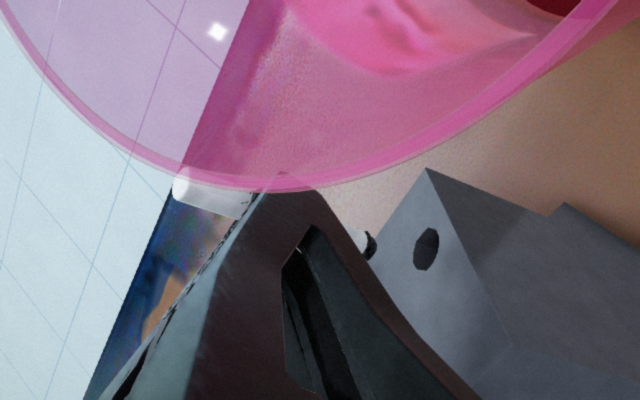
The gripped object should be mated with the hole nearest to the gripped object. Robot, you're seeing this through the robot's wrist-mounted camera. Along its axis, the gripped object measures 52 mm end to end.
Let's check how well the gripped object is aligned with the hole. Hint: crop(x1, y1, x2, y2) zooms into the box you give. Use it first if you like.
crop(360, 190, 490, 320)
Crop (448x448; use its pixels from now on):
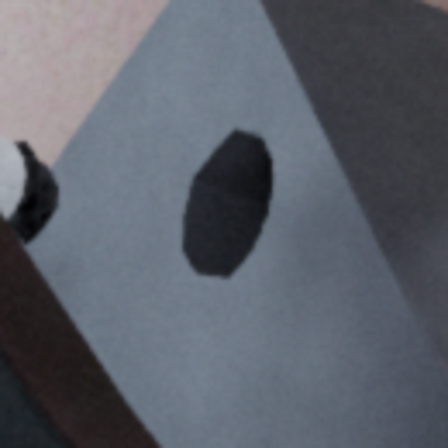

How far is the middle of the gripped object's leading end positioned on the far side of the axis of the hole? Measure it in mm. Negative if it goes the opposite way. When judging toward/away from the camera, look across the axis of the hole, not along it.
-3.2

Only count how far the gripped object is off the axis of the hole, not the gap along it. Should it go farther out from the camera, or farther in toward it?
Farther out from the camera, 3.2 mm.

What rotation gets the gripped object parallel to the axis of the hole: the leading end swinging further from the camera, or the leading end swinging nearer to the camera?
Nearer
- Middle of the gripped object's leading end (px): (45, 203)
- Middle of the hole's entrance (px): (229, 203)
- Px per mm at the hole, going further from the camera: 7.5
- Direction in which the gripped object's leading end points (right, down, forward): [0.74, 0.28, 0.61]
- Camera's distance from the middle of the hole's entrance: 15.7 cm

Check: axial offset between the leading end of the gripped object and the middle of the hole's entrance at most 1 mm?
No
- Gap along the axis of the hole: 16.0 mm
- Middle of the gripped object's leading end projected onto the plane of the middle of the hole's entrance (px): (233, 267)
